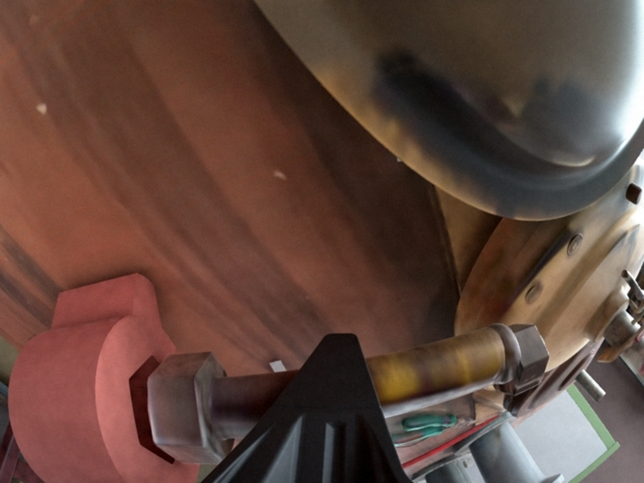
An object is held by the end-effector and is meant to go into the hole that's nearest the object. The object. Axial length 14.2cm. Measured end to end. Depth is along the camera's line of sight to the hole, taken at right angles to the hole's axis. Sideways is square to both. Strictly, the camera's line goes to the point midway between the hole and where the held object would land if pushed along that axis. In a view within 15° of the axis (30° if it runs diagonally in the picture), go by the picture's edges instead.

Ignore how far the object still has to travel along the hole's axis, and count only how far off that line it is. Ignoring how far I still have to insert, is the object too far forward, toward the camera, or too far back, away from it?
It's too far forward.

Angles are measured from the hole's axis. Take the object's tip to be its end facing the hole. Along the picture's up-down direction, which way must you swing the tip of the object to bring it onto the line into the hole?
Downward

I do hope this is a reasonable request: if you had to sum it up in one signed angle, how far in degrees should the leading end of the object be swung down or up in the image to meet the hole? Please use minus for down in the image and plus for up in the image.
-6°
